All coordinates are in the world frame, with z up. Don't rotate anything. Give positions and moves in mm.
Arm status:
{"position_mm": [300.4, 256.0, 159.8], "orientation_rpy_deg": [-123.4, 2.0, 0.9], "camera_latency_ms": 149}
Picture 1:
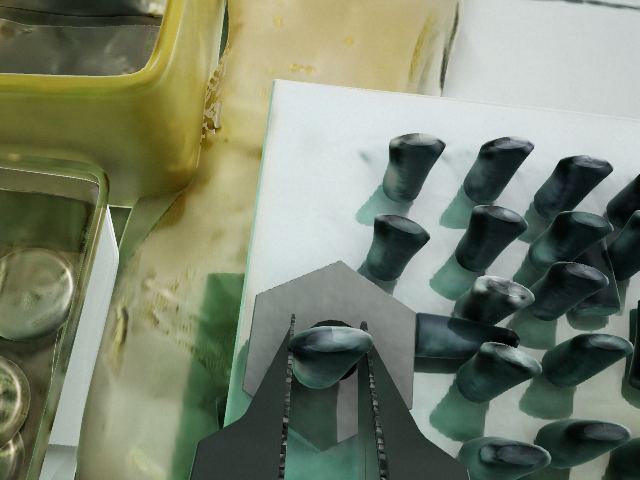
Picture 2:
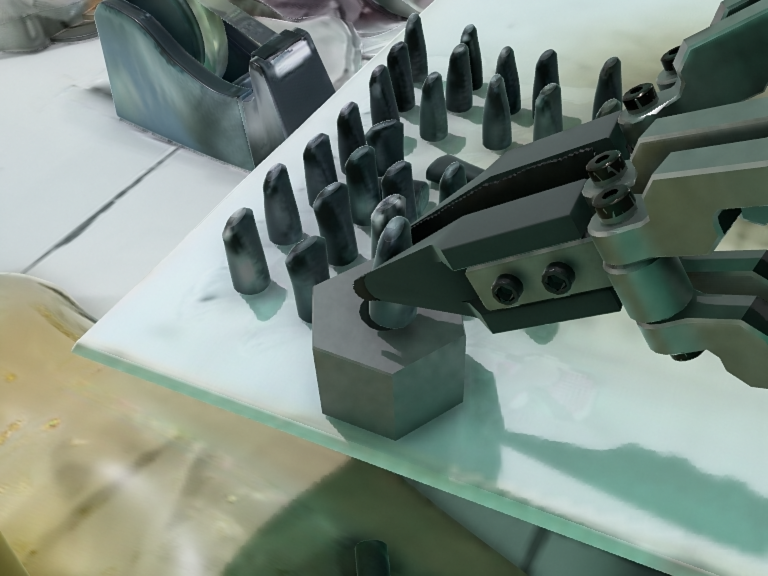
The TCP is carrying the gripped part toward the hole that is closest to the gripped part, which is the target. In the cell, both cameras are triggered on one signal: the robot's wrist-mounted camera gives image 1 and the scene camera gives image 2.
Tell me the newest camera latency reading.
149 ms
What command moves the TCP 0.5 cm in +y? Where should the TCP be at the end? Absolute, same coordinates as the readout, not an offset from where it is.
[300.4, 261.0, 159.8]
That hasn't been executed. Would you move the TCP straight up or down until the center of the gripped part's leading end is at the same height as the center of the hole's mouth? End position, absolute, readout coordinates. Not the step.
[300.4, 256.0, 157.1]
